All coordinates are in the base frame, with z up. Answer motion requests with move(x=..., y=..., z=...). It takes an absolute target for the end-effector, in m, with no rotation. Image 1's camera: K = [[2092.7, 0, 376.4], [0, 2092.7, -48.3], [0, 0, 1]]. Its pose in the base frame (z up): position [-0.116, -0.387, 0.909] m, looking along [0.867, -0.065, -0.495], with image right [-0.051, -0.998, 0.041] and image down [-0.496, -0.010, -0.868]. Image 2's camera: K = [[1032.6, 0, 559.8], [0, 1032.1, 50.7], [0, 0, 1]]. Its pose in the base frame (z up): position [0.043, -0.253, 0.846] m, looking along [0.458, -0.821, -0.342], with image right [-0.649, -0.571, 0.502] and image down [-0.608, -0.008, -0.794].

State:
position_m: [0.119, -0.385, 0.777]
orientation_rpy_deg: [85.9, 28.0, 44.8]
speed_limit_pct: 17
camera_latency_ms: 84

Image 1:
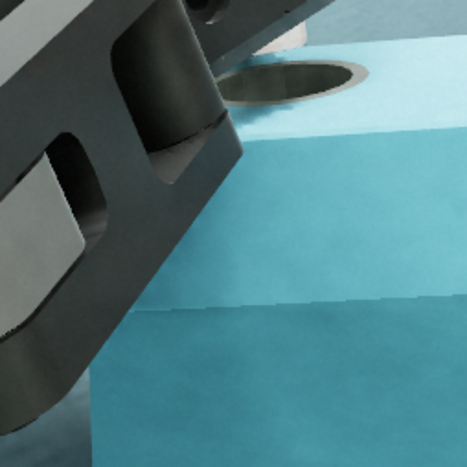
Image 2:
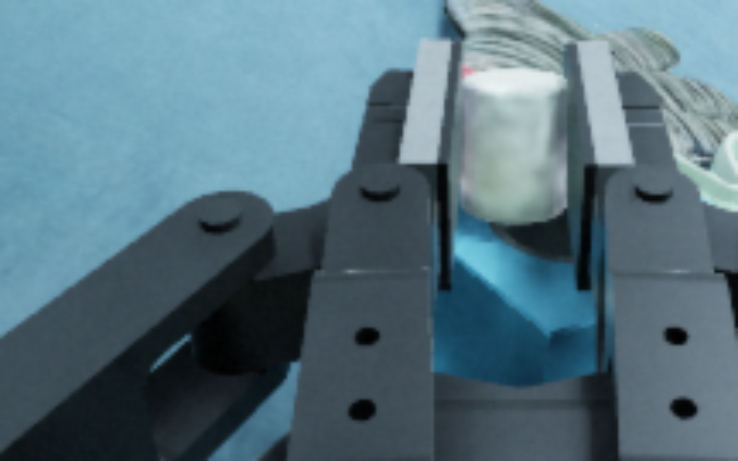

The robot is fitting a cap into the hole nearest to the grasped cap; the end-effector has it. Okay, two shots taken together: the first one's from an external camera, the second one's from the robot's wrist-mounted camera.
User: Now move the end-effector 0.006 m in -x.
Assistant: move(x=0.113, y=-0.385, z=0.777)

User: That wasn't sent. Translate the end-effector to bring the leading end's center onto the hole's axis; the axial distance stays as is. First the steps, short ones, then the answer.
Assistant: Now at [0.119, -0.385, 0.777]
Move by [-0.005, -0.005, 0.003]
x: 0.119 - 0.005 = 0.114
y: -0.385 - 0.005 = -0.390
z: 0.777 + 0.003 = 0.780
Answer: move(x=0.114, y=-0.390, z=0.780)
